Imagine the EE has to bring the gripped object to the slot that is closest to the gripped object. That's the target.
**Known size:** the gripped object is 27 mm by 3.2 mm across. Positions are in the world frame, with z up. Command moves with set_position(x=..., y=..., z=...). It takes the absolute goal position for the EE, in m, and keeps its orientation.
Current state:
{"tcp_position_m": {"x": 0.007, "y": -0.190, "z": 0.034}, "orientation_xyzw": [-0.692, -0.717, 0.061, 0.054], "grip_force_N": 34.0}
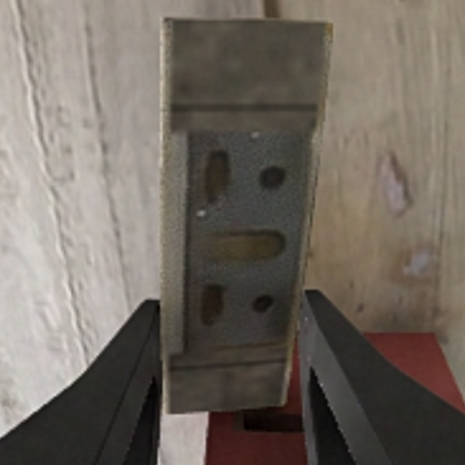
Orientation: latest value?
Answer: [-0.692, -0.717, 0.061, 0.054]
